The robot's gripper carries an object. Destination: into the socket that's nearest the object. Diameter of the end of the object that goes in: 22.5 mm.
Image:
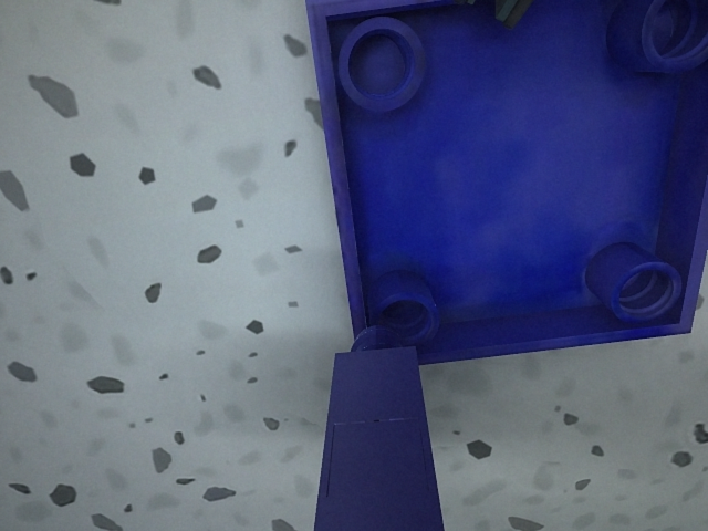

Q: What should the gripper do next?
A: Swing the object's rear end 3.5 degrees right, pivoting on its leading end. Move the object 13.6 mm right and 3.7 mm to the far side. Then push it straight in.
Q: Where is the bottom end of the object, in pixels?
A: [378, 345]
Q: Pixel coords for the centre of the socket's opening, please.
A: [405, 323]
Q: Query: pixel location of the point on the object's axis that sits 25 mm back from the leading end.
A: [379, 381]
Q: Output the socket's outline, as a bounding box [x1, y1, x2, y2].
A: [378, 299, 431, 345]
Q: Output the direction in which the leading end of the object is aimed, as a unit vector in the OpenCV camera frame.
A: [0.03, -0.40, 0.92]
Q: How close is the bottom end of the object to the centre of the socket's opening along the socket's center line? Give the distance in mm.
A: 19.7 mm
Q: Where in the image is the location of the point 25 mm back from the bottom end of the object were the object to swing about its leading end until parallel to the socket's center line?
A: [383, 381]
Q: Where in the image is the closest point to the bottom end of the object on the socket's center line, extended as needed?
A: [410, 346]
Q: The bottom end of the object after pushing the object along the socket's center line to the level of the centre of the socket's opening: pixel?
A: [375, 321]
